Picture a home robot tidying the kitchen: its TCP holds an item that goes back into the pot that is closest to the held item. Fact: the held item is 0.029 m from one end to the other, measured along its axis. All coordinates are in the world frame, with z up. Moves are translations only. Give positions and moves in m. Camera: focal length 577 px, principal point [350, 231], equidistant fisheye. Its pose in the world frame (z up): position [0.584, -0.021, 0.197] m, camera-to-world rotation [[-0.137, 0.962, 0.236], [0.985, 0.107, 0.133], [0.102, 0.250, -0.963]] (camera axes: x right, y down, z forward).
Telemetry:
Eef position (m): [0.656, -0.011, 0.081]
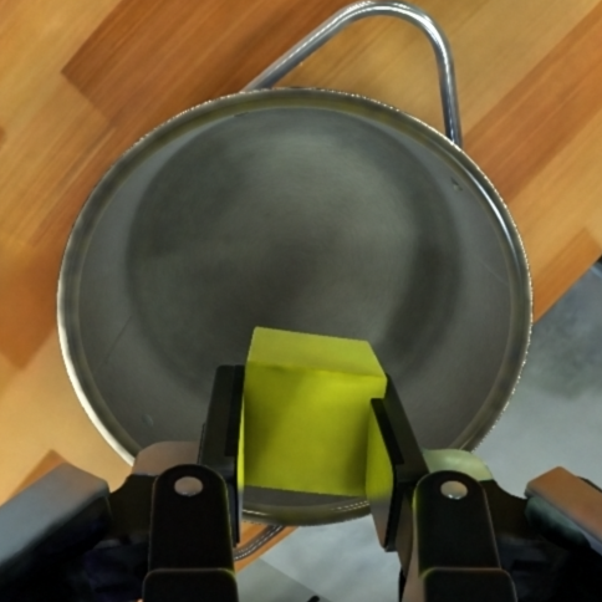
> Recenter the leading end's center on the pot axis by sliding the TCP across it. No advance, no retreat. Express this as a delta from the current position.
[-0.009, -0.003, 0.000]
